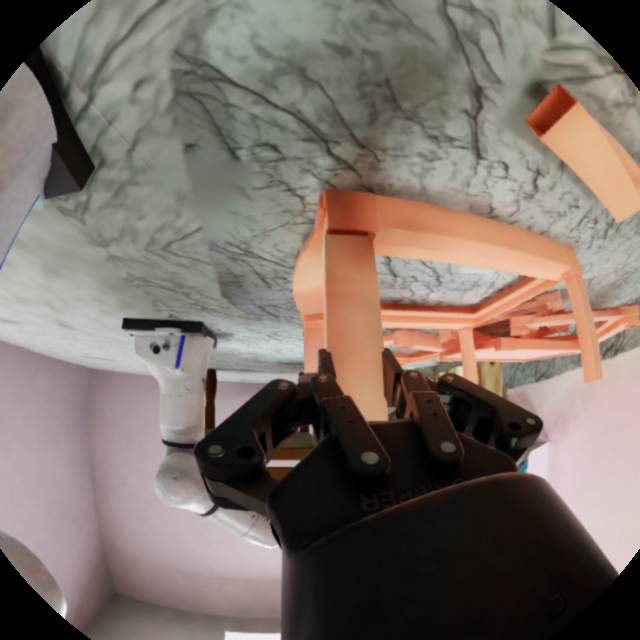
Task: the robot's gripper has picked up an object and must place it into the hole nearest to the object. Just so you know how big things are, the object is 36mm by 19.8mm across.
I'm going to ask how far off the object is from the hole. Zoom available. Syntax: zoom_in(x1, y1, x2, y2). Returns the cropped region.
zoom_in(220, 210, 440, 430)
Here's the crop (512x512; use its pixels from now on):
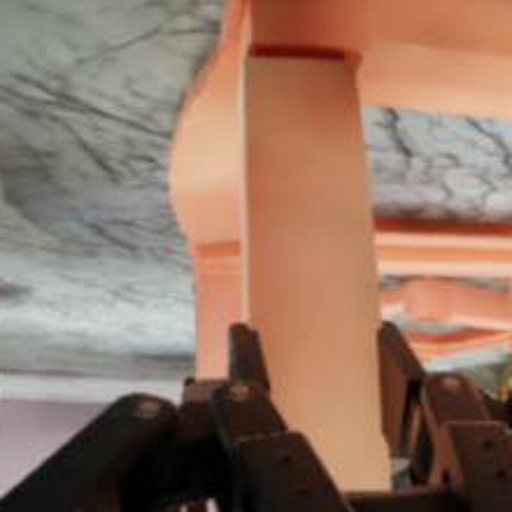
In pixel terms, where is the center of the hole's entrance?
(305, 65)
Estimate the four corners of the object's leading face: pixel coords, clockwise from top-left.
(241, 56), (356, 61), (343, 95), (237, 91)
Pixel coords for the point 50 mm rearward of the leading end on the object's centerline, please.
(305, 219)
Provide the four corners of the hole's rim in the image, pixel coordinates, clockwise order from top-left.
(254, 43), (367, 53), (350, 86), (245, 78)
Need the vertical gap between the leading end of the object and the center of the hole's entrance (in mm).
5.1 mm
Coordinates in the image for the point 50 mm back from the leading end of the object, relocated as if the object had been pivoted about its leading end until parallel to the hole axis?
(303, 221)
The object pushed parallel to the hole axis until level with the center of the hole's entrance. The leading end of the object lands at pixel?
(294, 63)
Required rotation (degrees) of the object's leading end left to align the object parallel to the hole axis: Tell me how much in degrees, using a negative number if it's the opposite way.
0
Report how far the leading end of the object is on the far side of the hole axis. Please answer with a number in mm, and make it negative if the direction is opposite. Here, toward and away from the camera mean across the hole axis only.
-1.7
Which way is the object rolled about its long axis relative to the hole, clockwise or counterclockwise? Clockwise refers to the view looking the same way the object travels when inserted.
Counterclockwise
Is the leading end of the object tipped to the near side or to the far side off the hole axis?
Far side
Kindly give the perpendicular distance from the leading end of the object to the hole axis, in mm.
3.9 mm
